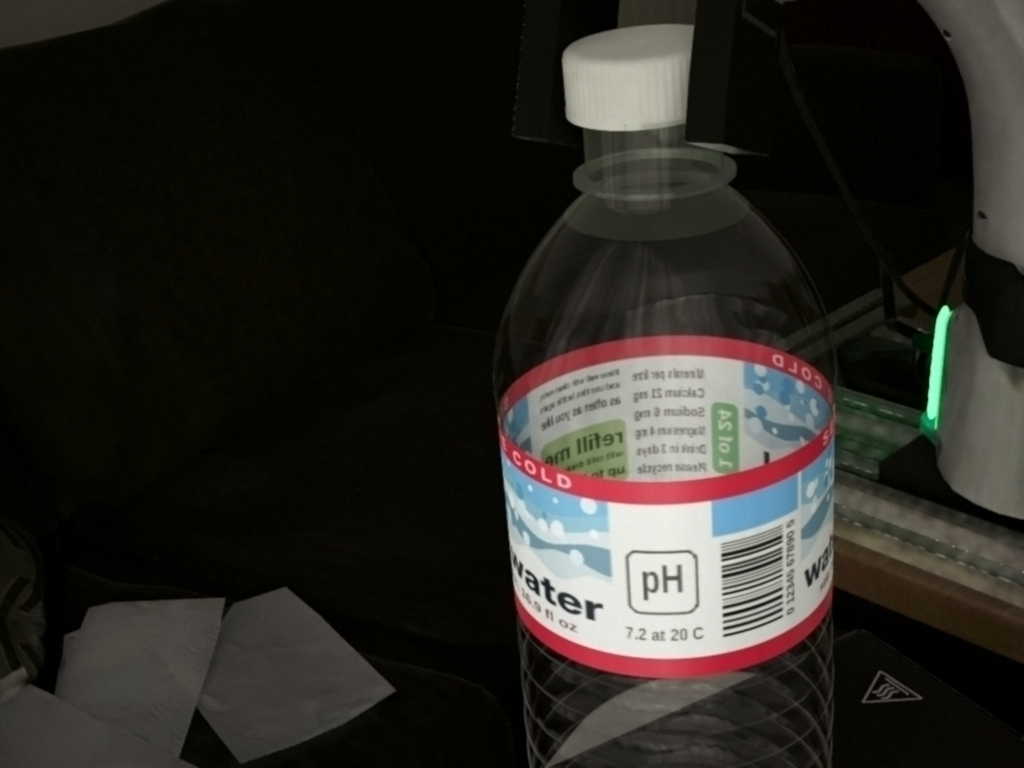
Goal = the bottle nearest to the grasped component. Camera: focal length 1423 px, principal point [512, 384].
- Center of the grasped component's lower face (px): [645, 106]
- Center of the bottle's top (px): [654, 168]
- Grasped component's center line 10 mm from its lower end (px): [641, 49]
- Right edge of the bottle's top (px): [736, 162]
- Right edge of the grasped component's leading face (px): [726, 98]
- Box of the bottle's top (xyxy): [573, 145, 736, 193]
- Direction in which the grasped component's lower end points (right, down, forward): [0.12, 0.89, 0.44]
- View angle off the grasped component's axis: 74°
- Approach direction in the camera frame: [0.09, 0.90, 0.42]
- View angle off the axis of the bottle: 74°
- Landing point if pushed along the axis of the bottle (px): [648, 164]

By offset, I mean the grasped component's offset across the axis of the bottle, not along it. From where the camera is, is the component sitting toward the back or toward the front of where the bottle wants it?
back

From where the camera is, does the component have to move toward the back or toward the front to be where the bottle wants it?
front

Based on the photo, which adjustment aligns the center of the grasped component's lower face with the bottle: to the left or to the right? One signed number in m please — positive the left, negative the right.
-0.001

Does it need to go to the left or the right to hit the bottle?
right

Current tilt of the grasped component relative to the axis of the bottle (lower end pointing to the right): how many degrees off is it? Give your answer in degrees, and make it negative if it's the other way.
1

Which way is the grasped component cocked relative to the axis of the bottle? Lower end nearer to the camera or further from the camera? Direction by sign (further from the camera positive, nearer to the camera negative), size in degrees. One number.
2
